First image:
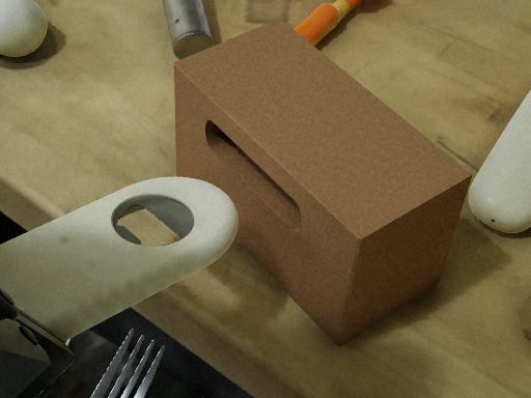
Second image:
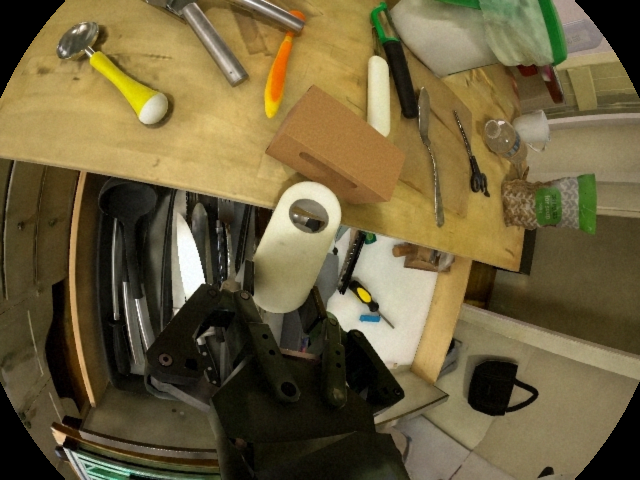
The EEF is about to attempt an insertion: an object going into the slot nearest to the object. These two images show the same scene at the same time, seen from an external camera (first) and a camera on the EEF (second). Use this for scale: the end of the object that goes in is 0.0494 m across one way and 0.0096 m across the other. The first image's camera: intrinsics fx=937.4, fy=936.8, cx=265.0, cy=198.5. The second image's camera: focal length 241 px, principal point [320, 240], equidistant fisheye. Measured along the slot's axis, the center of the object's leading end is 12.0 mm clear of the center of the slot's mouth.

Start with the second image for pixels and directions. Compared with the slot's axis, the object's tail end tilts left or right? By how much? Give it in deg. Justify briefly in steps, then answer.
Leading end at [322, 185]
50 mm back along its center line: [295, 243]
If it were straight, that would be at [295, 243]
The difference has a component of 0.1 px right
At about 1.34 px/mm, that's 0.1 / 1.34 = 0.1 mm
Its tail end leans asin(0.1 / 50) = 0° that way
Answer: 0 deg

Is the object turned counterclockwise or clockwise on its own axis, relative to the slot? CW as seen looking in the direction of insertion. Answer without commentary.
Counterclockwise

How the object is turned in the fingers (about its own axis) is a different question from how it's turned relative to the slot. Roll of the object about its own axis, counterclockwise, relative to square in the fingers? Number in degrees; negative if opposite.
13

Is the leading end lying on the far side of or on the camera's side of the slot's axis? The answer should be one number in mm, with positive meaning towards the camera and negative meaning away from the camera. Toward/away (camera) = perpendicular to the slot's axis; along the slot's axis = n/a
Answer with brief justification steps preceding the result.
The second image: leading end at [322, 185], slot at [328, 171]
The first image: leading end at [224, 195], slot at [251, 174]
Let g be the gap along the axis, d the offset away from the second image's camera, and s the offset to the right in the second image
s ≈ 0.1 mm
In the second image it looks 12.1 mm out along the axis: 0.93 g + 0.37 d = 12.1
In the first image it looks 2.2 mm across the axis (down is positive): 0.85 d + 0.53 s = 2.2
Solving: g = 12.0 mm, d = 2.5 mm
Answer: -2.5

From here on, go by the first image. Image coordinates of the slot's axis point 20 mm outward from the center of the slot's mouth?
[202, 199]

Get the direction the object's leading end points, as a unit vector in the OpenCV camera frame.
[0.79, -0.41, 0.45]

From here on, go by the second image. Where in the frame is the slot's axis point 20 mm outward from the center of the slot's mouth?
[318, 193]

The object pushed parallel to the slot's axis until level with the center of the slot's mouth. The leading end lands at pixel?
[328, 172]

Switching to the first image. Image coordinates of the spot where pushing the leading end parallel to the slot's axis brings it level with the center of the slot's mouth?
[252, 181]
